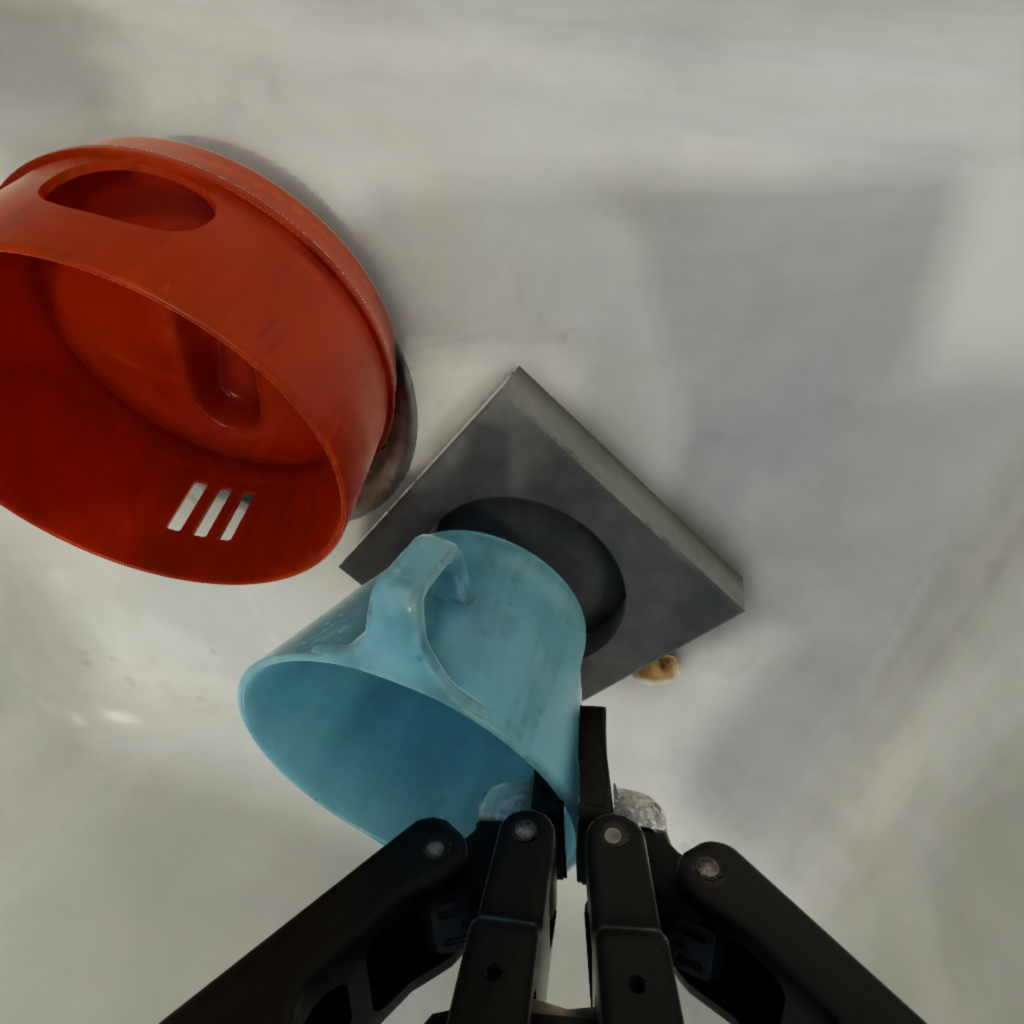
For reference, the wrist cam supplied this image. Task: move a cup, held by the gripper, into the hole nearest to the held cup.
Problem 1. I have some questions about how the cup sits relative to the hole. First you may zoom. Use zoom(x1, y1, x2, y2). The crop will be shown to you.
zoom(310, 390, 780, 860)
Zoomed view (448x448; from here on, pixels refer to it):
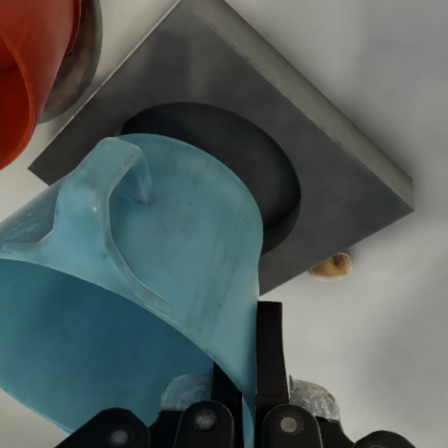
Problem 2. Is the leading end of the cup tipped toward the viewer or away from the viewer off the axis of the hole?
Toward
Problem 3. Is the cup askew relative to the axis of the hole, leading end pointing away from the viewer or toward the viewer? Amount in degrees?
Toward, 8 degrees
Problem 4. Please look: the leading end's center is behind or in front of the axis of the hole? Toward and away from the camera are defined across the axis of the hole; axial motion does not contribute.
Behind
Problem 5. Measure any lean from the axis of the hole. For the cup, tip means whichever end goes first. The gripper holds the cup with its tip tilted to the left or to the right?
The tip is tilted to the right.
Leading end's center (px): [171, 204]
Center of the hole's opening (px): [199, 189]
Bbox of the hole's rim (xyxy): [106, 102, 301, 262]
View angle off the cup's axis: 52 degrees
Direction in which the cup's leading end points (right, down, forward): [0.33, -0.60, 0.73]
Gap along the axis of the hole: 9 mm
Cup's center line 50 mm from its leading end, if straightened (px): [120, 317]
